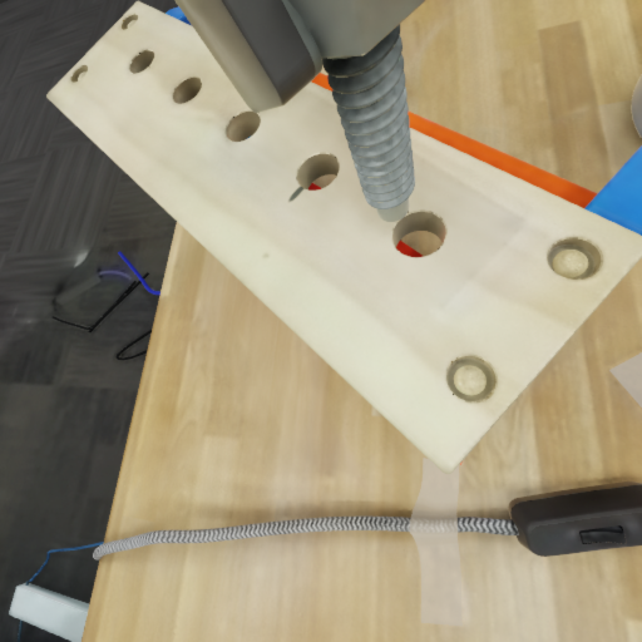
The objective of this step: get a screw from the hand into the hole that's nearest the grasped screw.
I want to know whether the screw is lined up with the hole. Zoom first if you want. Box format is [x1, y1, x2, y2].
[310, 40, 570, 300]
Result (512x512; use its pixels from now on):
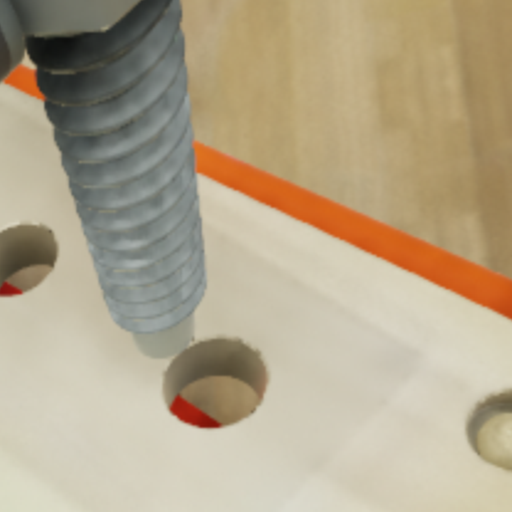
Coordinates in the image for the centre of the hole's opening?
x=213, y=381
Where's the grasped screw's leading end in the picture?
x=164, y=334
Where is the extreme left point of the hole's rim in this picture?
x=162, y=388
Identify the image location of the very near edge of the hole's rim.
x=217, y=427
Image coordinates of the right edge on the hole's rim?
x=267, y=373
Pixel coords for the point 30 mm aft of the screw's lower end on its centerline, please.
x=117, y=102
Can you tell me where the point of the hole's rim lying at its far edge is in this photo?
x=210, y=337
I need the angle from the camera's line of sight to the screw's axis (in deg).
37°
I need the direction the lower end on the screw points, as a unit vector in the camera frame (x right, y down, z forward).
[0.32, 0.31, 0.89]
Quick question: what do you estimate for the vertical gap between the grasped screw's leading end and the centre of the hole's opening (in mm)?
14 mm
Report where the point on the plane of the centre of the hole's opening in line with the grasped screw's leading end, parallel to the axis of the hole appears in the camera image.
x=172, y=393
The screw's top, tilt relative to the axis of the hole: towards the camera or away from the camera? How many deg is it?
away, 2°
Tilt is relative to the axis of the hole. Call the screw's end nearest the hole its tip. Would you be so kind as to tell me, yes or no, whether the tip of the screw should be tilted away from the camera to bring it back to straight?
Yes
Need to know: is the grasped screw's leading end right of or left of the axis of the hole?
left
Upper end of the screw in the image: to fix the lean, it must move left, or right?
right
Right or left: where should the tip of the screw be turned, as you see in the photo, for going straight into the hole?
left
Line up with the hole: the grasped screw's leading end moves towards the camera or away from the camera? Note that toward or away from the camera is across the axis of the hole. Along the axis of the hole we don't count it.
away
